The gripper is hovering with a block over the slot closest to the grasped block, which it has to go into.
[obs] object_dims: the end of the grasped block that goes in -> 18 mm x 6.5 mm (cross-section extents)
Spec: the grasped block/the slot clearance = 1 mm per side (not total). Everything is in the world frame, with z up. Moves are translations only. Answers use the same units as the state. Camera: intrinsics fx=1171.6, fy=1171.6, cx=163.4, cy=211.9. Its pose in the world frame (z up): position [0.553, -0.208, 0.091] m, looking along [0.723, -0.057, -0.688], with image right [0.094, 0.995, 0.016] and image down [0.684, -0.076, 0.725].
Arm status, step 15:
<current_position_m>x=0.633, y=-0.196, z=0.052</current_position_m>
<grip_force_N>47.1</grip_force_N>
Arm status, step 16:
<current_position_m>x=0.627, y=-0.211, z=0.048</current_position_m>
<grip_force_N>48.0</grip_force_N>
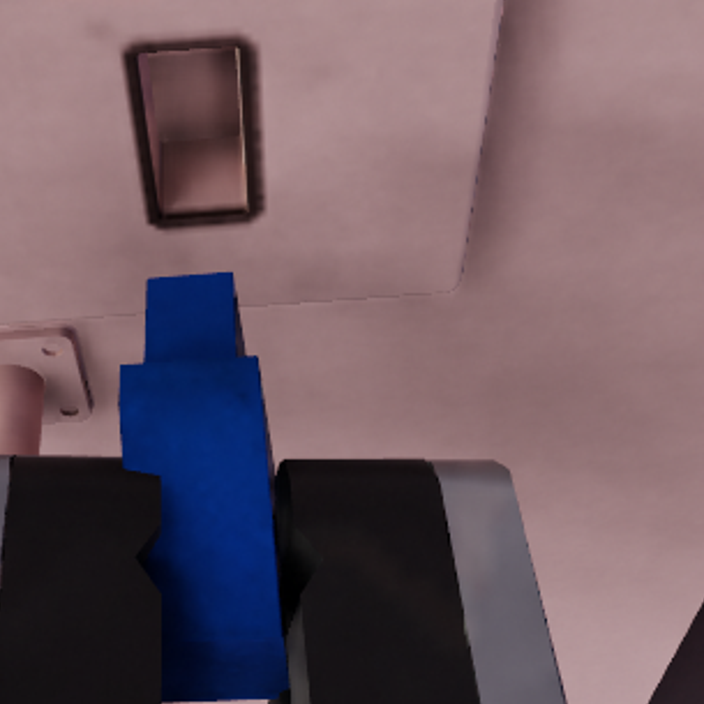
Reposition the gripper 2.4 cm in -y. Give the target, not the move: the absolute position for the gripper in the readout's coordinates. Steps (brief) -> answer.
Now at x=0.627, y=-0.211, z=0.048
Move by x=0.000, y=-0.024, z=0.000
x: 0.627 + 0.000 = 0.627
y: -0.211 - 0.024 = -0.235
z: 0.048 + 0.000 = 0.048
So: x=0.627, y=-0.235, z=0.048
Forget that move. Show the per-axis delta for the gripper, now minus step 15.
x=-0.006, y=-0.015, z=-0.004
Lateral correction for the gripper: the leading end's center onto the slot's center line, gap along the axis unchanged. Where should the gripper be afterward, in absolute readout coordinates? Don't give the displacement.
x=0.624, y=-0.211, z=0.048
